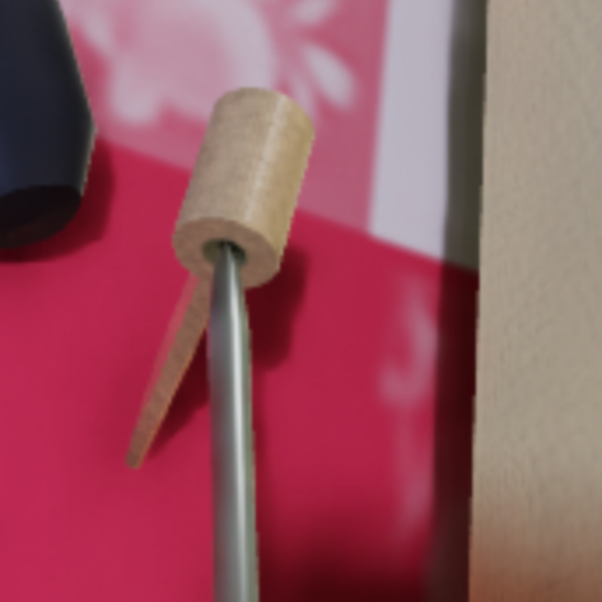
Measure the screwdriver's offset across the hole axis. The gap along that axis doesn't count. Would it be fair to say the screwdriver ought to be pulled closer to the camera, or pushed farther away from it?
pushed
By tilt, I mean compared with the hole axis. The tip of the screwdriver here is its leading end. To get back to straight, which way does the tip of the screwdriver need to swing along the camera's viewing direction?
Toward the camera
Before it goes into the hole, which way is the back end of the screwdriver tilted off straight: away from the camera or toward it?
The back end is tilted 3° toward the camera.
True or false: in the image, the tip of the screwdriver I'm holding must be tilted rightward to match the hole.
True
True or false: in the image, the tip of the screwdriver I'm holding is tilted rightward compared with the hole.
False
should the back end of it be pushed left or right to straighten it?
left
